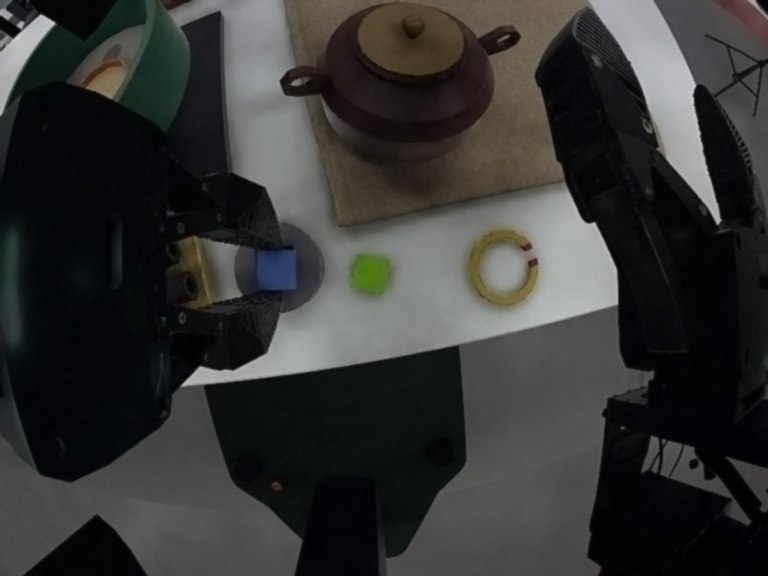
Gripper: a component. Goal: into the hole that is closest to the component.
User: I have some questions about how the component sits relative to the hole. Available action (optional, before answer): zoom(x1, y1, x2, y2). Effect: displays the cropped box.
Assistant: zoom(230, 220, 340, 330)
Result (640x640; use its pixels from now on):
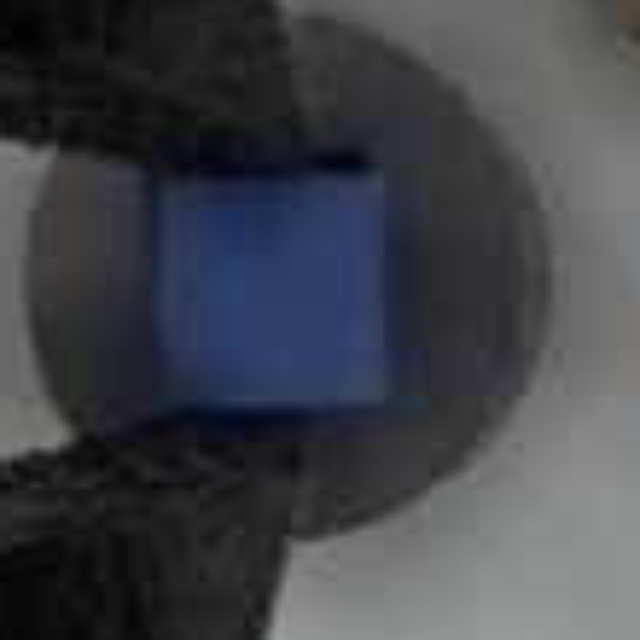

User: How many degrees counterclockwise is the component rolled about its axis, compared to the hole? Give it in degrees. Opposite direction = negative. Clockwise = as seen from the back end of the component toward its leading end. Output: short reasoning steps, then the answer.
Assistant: Across its leading end, its midline runs from (277, 183) to (281, 400)
Matched to the hole, that would run from (266, 184) to (292, 400)
So it's rolled about 5° clockwise
So: -5

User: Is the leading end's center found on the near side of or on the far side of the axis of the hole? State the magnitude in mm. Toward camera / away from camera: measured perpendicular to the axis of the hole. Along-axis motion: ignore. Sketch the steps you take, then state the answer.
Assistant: Leading end at (278, 292), hole at (265, 278)
Gap along the axis ≈ 6.8 mm
Pushed straight in, it lands at (294, 292)
Its miss has a component of 29.9 px to the near side
Scale that way ≈ 8.32 px/mm
Offset = 29.9 / 8.32 = 3.6 mm
So: Near side, 3.6 mm

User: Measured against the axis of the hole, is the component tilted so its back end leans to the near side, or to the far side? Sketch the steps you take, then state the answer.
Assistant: If it were straight, the component would be seen about 15° from end-on
It's seen about 4° from end-on
Its back end leans 15 - 4 = 11° to the near side, so its leading end points to the far side
So: Near side

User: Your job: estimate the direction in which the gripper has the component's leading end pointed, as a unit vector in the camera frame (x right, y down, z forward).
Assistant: [-0.25, -0.05, 0.97]

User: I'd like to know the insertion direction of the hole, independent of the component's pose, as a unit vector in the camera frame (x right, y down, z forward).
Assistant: [-0.05, -0.05, 1.00]
